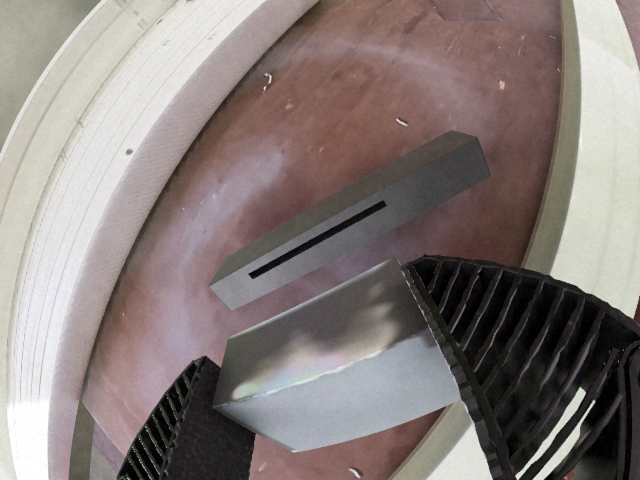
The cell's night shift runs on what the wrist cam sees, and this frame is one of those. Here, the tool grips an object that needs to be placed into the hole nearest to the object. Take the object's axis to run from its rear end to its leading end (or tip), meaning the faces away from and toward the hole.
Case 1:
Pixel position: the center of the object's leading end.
(303, 305)

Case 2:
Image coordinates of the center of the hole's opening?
(312, 243)

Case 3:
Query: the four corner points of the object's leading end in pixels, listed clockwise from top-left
(228, 336), (395, 254), (398, 260), (232, 340)

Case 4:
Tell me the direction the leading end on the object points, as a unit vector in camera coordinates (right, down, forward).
[-0.02, -0.46, 0.89]

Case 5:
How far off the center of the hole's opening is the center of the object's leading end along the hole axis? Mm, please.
27.6 mm

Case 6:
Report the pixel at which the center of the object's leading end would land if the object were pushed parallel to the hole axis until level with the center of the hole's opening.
(310, 255)

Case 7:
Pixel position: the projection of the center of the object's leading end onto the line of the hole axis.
(306, 290)

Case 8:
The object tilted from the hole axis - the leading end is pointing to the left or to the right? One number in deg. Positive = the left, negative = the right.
3.2

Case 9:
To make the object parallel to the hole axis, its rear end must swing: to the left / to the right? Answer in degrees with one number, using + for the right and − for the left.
-3.2

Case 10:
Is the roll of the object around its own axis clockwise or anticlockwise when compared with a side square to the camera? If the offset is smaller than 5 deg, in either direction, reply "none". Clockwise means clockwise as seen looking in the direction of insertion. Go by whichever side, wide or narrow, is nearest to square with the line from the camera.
anticlockwise

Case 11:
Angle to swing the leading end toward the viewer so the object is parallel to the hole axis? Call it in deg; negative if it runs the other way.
-0.2

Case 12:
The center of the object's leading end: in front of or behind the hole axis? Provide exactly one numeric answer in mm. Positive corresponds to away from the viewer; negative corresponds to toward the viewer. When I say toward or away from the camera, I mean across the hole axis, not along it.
5.2

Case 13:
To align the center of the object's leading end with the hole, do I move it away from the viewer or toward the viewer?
toward
